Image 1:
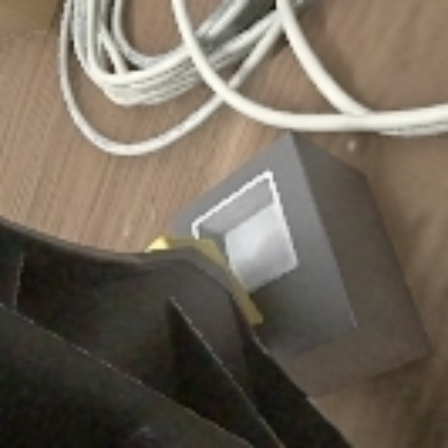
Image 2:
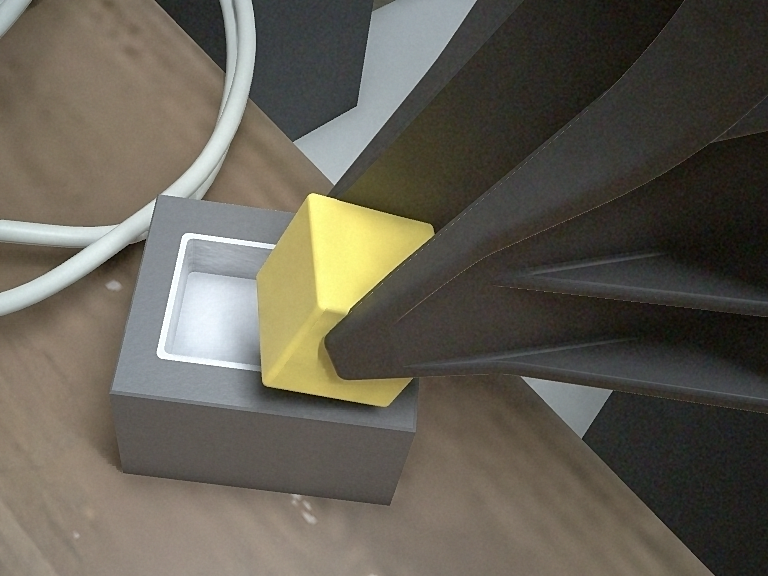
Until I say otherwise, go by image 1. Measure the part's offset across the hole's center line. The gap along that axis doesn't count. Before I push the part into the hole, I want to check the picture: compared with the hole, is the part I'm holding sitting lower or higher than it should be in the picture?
lower
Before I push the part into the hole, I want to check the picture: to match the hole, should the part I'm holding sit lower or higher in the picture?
higher
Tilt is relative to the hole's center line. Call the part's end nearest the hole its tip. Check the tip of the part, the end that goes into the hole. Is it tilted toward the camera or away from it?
Away from it
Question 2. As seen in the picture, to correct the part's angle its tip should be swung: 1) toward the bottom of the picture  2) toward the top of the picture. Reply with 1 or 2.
1
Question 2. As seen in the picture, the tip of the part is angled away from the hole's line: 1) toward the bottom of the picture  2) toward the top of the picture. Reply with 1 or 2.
2
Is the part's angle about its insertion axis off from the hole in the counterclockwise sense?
Yes.
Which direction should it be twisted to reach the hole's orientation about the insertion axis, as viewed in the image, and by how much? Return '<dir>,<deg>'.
clockwise,9
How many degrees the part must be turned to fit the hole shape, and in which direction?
9° clockwise
